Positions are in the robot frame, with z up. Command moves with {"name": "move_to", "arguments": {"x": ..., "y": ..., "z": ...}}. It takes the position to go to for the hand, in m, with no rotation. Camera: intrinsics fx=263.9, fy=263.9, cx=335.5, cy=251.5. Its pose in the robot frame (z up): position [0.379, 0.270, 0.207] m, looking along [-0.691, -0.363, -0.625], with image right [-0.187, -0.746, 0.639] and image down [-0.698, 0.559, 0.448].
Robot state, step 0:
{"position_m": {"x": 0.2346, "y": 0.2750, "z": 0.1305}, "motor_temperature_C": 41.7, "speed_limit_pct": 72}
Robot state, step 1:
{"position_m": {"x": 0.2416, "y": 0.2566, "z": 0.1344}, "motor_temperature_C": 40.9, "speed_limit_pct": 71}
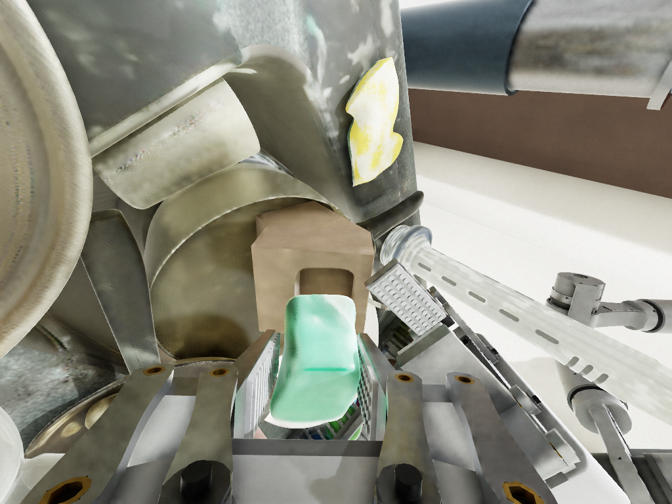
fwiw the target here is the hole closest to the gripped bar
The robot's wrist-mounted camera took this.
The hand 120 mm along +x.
{"name": "move_to", "arguments": {"x": 0.3616, "y": 0.2566, "z": 0.1344}}
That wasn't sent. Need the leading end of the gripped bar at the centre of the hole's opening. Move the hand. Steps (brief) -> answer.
Now at {"x": 0.2416, "y": 0.2566, "z": 0.1344}
Move by {"x": -0.0107, "y": -0.0173, "z": -0.0212}
x: 0.2416 - 0.0107 = 0.2309
y: 0.2566 - 0.0173 = 0.2393
z: 0.1344 - 0.0212 = 0.1132
=> {"name": "move_to", "arguments": {"x": 0.2309, "y": 0.2393, "z": 0.1132}}
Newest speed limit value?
71%
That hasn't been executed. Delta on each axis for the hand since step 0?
{"x": 0.0070, "y": -0.0184, "z": 0.0039}
